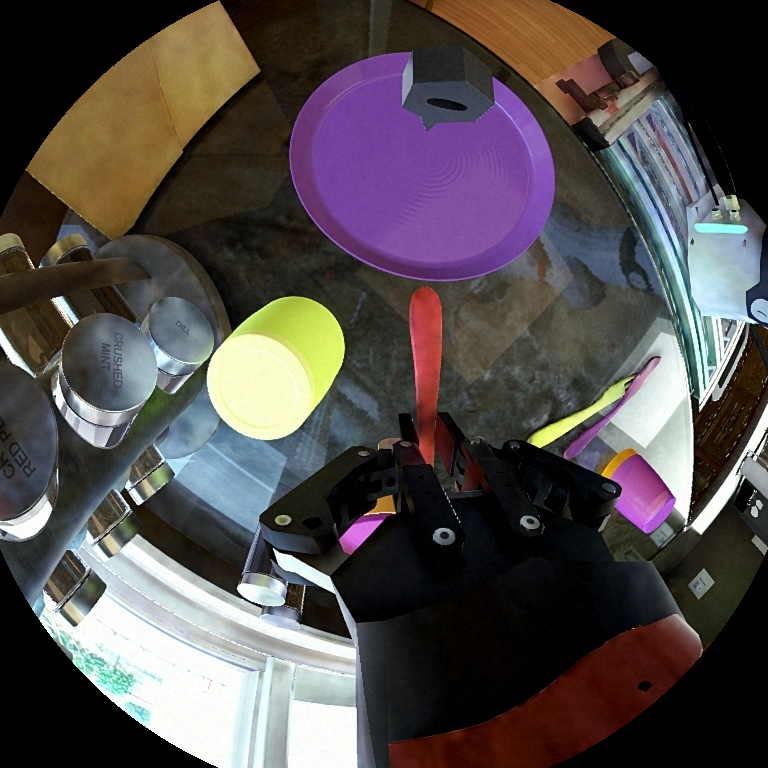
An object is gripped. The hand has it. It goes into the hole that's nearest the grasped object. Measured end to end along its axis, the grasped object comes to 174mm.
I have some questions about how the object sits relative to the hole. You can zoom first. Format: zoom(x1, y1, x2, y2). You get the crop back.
zoom(170, 20, 590, 440)
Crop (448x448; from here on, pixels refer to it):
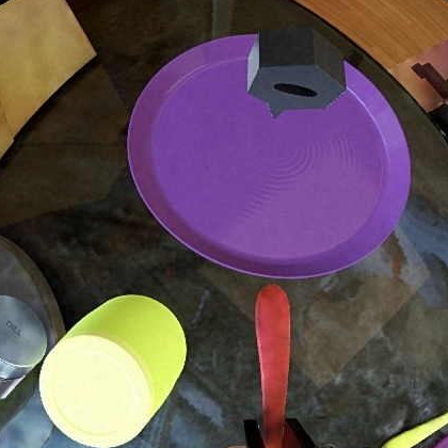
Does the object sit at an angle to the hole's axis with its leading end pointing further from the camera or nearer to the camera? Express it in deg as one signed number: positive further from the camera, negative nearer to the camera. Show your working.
Leading end at [272, 284]
50 mm back along its center line: [271, 378]
If it were straight, that would be at [266, 374]
The difference has a component of 5.1 px nearer to the camera
At about 0.59 px/mm, that's 5.1 / 0.59 = 8.6 mm
Its tail end leans asin(8.6 / 50) = 10° that way, so its leading end points further from the camera
Answer: 10
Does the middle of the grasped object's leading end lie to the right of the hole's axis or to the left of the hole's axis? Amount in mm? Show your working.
Leading end at [272, 284], hole at [295, 90]
Gap along the axis ≈ 117.8 mm
Pushed straight in, it lands at [277, 89]
Its miss has a component of 18.1 px to the left
Scale that way ≈ 1.82 px/mm
Offset = 18.1 / 1.82 = 9.9 mm
Answer: 9.9 mm left
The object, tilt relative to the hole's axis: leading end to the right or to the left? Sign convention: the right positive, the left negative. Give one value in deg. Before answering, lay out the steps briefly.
Leading end at [272, 284]
50 mm back along its center line: [271, 378]
If it were straight, that would be at [266, 374]
The difference has a component of 5.7 px to the right
At about 1.82 px/mm, that's 5.7 / 1.82 = 3.1 mm
Its tail end leans asin(3.1 / 50) = 4° that way, so its leading end points to the left
Answer: -4
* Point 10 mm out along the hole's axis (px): [296, 103]
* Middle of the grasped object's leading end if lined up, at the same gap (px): [291, 285]
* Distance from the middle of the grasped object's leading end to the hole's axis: 10.0 mm
